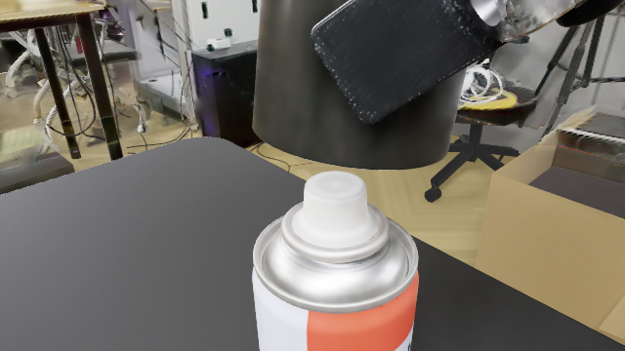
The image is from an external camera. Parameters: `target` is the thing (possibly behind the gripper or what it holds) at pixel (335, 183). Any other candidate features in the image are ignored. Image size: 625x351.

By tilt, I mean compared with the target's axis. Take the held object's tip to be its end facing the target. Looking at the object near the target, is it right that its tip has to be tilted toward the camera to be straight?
No
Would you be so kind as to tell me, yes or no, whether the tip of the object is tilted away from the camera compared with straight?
No
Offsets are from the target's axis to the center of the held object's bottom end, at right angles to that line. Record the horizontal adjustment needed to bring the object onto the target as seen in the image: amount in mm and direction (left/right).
3.8 mm left
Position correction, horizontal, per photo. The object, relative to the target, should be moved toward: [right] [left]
Left
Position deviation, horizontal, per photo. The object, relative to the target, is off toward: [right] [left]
Right
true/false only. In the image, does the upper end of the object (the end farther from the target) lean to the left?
false
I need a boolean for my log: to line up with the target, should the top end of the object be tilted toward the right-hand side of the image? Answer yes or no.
no
